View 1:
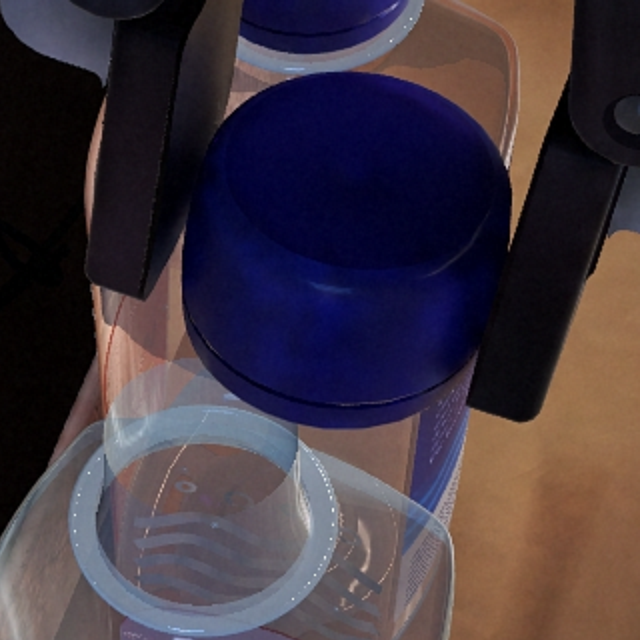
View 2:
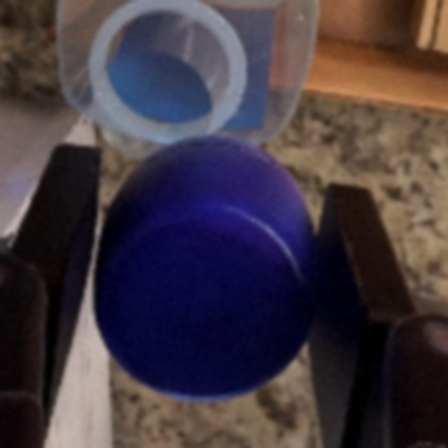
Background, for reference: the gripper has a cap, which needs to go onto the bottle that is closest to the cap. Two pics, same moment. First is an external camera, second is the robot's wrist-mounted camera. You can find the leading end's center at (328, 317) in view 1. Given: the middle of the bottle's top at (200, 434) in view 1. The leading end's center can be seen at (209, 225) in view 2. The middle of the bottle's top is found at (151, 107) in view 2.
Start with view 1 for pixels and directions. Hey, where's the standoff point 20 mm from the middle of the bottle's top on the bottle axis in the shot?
(198, 335)
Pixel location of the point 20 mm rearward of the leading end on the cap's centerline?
(355, 184)
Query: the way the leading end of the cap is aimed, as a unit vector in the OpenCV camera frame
[0.04, 0.60, 0.80]
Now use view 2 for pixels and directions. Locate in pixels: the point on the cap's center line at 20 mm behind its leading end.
(205, 299)
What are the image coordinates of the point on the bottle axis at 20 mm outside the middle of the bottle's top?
(131, 158)
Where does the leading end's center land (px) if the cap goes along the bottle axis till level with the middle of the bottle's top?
(228, 130)
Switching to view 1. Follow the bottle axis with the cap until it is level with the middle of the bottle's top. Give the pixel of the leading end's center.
(318, 484)
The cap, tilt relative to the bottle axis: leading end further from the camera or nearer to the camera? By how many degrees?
nearer, 4°
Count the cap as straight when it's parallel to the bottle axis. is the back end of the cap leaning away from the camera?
yes
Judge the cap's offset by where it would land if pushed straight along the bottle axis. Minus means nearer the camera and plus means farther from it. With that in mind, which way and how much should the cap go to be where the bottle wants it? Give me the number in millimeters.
+6.5 mm
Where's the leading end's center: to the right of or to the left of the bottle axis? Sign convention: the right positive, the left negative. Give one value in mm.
13.6
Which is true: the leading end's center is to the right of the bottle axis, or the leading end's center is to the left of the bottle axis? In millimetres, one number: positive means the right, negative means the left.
13.6
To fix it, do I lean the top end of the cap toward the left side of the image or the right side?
Left side
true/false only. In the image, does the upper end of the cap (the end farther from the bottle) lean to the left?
false
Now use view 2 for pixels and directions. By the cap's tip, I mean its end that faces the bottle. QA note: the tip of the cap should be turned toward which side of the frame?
Right
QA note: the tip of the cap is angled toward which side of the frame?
Left
